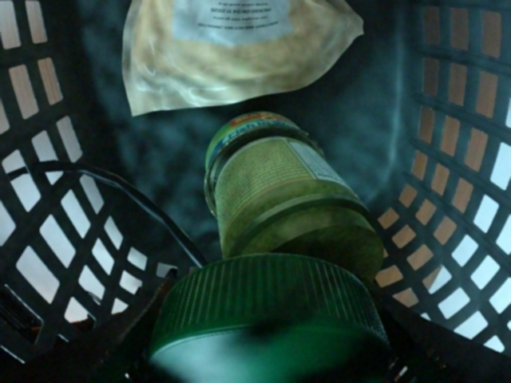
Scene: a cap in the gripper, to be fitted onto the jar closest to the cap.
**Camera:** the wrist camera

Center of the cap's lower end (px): (267, 335)
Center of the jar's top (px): (316, 286)
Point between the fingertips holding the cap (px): (264, 295)
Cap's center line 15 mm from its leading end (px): (268, 377)
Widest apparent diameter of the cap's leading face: 211 px
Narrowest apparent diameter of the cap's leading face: 127 px
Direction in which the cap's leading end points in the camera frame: [0.00, -0.39, 0.92]
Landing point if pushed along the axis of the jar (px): (256, 292)
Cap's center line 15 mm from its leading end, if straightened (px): (278, 379)

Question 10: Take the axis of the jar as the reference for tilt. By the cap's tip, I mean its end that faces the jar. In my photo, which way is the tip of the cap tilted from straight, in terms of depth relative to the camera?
Away from the camera

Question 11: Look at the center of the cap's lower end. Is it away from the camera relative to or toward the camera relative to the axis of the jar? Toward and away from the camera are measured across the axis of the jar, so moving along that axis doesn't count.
Toward

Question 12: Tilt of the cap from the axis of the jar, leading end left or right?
Right

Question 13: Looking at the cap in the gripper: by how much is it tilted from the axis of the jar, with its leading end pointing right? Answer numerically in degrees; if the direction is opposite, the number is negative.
7
